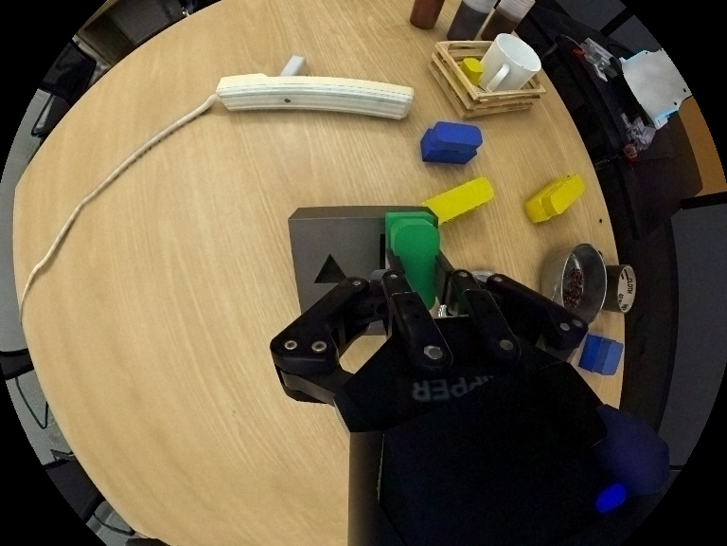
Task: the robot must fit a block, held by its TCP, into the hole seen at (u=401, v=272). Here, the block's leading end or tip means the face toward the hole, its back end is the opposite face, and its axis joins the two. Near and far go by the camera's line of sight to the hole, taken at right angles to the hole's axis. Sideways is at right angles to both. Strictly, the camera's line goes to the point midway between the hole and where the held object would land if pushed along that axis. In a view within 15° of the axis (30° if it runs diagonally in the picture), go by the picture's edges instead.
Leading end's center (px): [406, 253]
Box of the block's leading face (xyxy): [385, 211, 427, 291]
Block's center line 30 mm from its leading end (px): [413, 267]
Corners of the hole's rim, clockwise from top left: [380, 233], [425, 234], [418, 306], [378, 306]
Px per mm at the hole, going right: 1.2
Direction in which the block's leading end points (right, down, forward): [-0.01, -0.38, 0.93]
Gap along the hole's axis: 6 mm
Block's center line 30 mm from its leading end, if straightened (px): [413, 271]
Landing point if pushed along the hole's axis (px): [405, 250]
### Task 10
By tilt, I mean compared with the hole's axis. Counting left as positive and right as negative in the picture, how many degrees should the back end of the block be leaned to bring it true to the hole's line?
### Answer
2.4°
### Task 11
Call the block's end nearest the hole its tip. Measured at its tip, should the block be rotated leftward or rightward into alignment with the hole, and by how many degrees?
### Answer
Rightward, 2.4°
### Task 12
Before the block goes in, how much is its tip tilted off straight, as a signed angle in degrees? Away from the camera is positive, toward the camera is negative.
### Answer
+5.4°
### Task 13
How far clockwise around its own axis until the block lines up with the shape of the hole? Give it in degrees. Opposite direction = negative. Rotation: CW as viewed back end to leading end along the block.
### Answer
+1.6
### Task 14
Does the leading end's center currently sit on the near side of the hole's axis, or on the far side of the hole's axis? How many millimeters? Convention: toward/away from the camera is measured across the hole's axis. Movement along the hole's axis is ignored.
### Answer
Near side, 18 mm
